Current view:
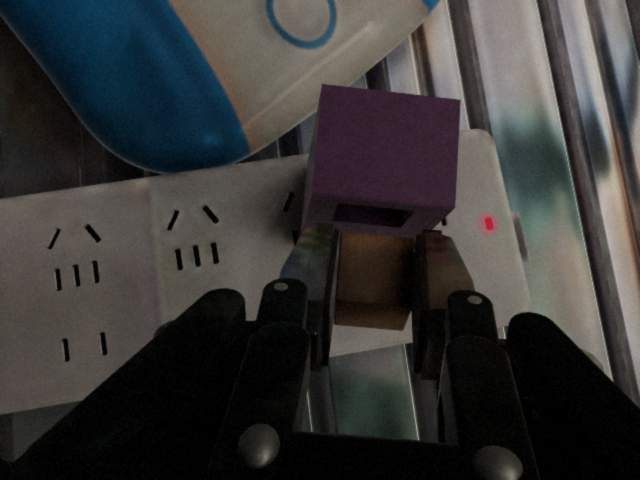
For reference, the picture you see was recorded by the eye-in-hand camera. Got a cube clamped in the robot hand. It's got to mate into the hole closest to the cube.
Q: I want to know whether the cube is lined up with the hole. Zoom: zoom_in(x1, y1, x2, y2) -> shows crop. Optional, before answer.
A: zoom_in(290, 130, 470, 310)
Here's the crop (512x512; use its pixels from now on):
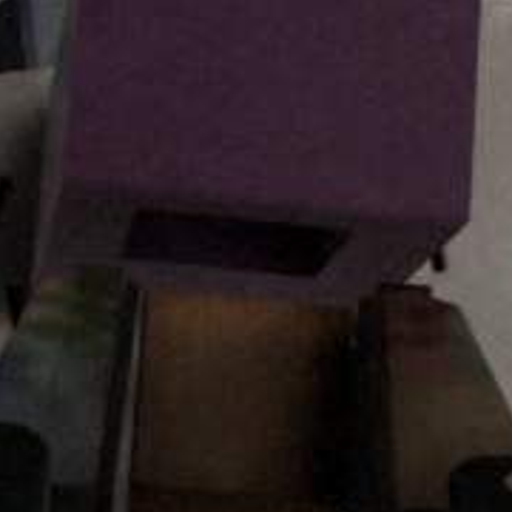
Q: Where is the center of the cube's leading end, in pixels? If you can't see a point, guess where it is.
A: (242, 340)
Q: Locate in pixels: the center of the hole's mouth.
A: (230, 244)
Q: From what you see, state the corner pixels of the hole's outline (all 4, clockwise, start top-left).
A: (136, 207), (355, 230), (314, 278), (116, 257)
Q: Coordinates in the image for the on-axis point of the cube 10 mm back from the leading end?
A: (236, 436)
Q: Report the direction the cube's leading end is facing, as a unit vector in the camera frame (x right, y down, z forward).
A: [0.09, -0.90, 0.43]
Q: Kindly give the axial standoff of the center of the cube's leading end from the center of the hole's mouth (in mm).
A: 10.4
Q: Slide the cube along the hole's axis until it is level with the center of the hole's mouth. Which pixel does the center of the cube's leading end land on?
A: (249, 237)
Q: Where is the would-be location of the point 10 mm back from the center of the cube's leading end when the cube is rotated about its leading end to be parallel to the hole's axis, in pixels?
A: (234, 442)
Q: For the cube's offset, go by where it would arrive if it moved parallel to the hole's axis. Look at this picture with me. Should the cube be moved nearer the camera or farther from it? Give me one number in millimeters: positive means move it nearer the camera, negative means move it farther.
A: -3.6 mm
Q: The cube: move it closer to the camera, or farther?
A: Farther
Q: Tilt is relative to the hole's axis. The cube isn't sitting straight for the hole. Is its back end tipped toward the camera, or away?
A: Toward
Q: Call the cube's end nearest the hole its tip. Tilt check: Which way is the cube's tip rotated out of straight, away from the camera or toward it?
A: The tip is rotated 13.5° away from the camera.
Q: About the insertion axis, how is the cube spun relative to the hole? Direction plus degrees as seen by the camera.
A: CCW 5.0°
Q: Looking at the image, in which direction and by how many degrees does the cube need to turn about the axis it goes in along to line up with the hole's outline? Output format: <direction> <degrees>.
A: clockwise 5.0
